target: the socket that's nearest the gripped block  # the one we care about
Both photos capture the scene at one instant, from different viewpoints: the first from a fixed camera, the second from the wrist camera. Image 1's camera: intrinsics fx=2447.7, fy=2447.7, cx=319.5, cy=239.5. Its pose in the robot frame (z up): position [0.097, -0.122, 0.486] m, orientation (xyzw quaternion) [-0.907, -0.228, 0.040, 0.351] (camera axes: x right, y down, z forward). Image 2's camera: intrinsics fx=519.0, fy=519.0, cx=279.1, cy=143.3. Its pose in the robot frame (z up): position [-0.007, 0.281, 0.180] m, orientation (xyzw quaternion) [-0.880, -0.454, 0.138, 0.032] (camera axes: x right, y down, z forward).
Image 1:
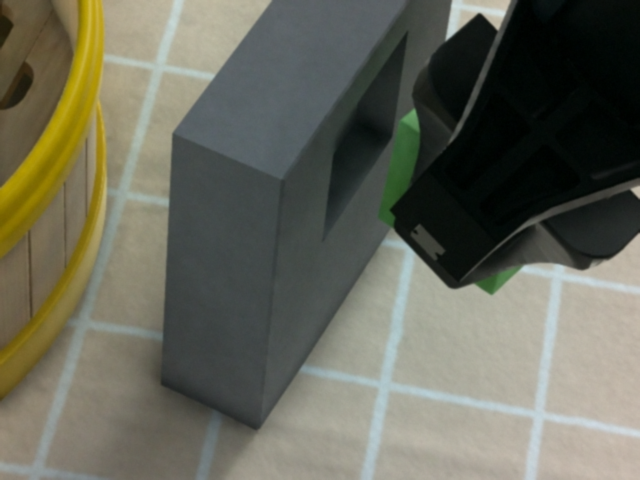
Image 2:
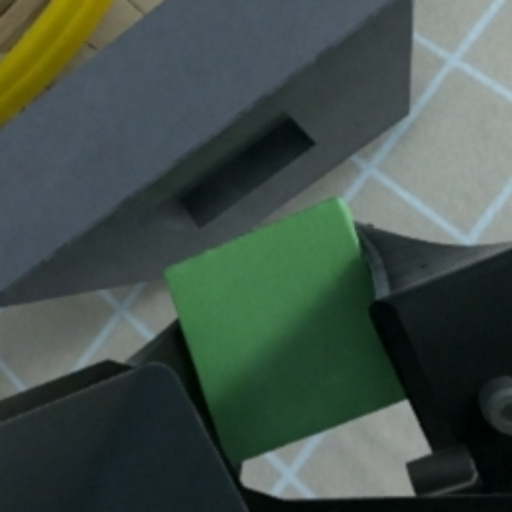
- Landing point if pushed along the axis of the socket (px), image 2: (226, 172)
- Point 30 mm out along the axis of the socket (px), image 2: (307, 292)
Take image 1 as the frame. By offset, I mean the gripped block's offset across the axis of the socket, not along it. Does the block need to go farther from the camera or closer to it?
Farther from the camera, by 6 mm.
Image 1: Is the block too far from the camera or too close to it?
Too close to the camera, by 6 mm.
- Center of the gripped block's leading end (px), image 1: (430, 132)
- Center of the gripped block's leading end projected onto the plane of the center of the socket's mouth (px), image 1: (371, 107)
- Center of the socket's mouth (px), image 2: (234, 180)
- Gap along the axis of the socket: 16 mm
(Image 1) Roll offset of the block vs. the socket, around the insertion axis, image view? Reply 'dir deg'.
cw 2
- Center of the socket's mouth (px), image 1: (364, 136)
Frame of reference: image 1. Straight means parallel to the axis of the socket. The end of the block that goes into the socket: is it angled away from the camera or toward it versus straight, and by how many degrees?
Away from the camera, 7°
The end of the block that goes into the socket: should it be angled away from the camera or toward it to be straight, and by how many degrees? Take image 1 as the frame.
Toward the camera, 7°
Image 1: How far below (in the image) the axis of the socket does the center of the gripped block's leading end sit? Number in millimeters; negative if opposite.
-7
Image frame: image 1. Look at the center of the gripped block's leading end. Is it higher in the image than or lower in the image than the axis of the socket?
Higher
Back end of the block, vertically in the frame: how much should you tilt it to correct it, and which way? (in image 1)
10°, up
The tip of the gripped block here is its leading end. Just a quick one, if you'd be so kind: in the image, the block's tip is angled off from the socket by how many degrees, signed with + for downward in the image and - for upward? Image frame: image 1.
-10°
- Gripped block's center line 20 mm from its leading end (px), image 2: (303, 327)
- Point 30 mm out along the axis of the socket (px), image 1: (479, 184)
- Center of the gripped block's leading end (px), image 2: (266, 232)
